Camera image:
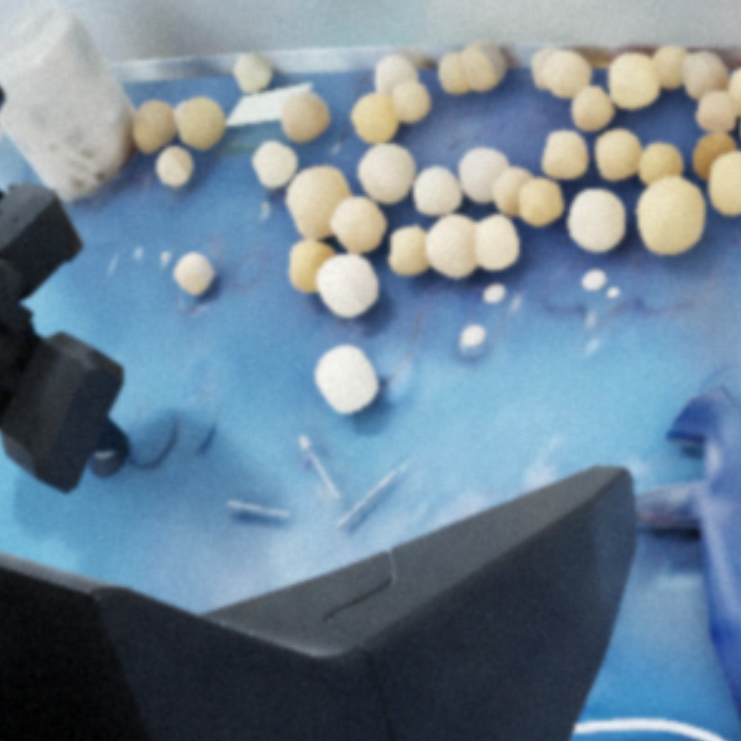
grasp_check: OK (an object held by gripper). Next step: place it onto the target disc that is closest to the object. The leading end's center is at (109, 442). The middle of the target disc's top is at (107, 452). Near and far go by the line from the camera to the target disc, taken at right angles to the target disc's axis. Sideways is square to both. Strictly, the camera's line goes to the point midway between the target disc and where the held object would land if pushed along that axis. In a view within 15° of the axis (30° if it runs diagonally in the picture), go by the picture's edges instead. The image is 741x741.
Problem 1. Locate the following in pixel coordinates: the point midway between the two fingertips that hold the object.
(107, 436)

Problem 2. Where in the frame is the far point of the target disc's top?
(95, 440)

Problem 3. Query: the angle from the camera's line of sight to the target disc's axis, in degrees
50 degrees

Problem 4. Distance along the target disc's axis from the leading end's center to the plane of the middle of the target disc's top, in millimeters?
4.3 mm

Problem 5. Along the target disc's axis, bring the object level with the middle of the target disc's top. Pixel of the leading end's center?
(113, 446)

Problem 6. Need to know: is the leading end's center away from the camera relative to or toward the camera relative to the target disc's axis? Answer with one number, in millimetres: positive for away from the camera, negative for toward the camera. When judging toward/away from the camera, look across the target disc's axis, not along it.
-1.3
